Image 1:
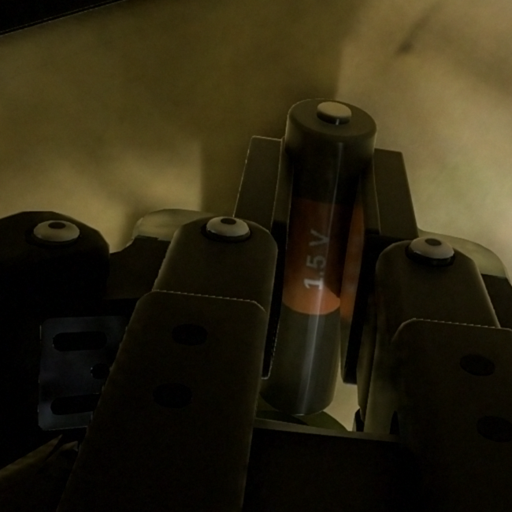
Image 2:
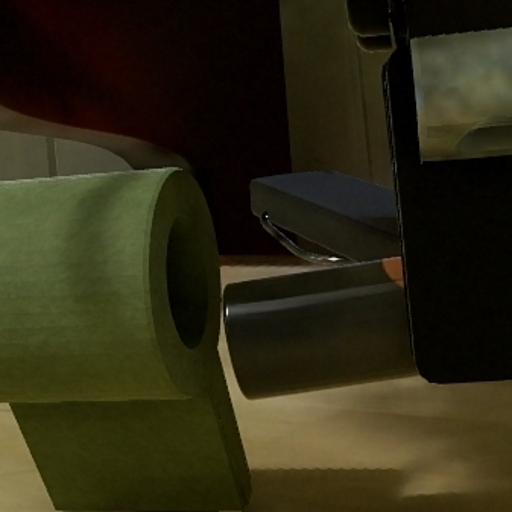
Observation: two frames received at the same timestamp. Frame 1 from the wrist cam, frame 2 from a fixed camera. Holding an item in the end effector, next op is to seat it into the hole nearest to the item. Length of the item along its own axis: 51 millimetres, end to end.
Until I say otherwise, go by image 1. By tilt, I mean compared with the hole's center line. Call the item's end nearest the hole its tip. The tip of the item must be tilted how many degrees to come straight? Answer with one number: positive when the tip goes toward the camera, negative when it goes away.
+8°
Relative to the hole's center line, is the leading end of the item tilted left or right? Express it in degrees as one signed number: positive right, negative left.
7
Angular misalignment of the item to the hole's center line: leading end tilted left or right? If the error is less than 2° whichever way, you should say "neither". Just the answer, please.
right
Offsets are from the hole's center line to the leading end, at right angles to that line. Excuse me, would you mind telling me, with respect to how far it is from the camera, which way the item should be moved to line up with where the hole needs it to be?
Nearer the camera
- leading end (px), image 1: (294, 391)
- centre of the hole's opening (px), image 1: (282, 442)
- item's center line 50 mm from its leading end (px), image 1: (342, 118)
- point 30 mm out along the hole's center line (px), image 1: (339, 279)
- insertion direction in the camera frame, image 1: [-0.30, 0.91, 0.29]
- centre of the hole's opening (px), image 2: (187, 281)
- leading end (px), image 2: (230, 343)
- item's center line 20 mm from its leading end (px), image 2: (394, 313)
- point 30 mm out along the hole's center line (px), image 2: (434, 268)
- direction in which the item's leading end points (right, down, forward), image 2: [-0.96, 0.21, 0.17]
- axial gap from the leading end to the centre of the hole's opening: 0.5 cm
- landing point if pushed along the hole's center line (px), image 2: (192, 344)
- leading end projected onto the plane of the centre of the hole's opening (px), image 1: (286, 415)
